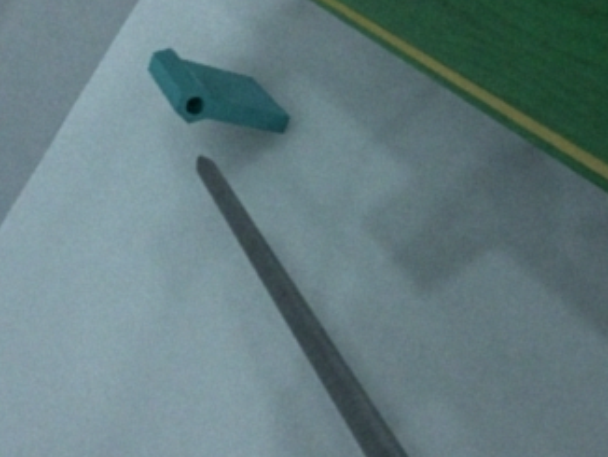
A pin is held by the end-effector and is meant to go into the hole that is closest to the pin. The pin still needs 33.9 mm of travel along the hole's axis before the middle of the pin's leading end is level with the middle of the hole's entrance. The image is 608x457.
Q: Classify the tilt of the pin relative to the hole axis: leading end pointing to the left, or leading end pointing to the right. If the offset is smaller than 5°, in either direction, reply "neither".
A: neither
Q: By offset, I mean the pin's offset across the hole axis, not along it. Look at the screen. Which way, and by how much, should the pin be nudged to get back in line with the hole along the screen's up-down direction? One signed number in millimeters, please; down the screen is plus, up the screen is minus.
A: -1 mm
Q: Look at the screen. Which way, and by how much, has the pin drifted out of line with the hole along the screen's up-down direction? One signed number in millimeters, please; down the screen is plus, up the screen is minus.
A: +1 mm
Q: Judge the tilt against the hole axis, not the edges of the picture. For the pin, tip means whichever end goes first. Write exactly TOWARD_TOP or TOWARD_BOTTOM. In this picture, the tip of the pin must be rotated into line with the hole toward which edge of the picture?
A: TOWARD_TOP
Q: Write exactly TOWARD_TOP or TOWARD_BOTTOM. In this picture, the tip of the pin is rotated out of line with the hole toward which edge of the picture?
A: TOWARD_BOTTOM
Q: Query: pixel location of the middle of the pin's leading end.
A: [200, 158]
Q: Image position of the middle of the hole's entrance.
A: [195, 105]
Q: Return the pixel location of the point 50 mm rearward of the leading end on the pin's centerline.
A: [253, 244]
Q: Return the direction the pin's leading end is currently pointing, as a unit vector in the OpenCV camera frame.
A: [-0.34, -0.39, 0.85]
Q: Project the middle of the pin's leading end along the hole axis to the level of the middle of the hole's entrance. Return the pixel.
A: [170, 112]
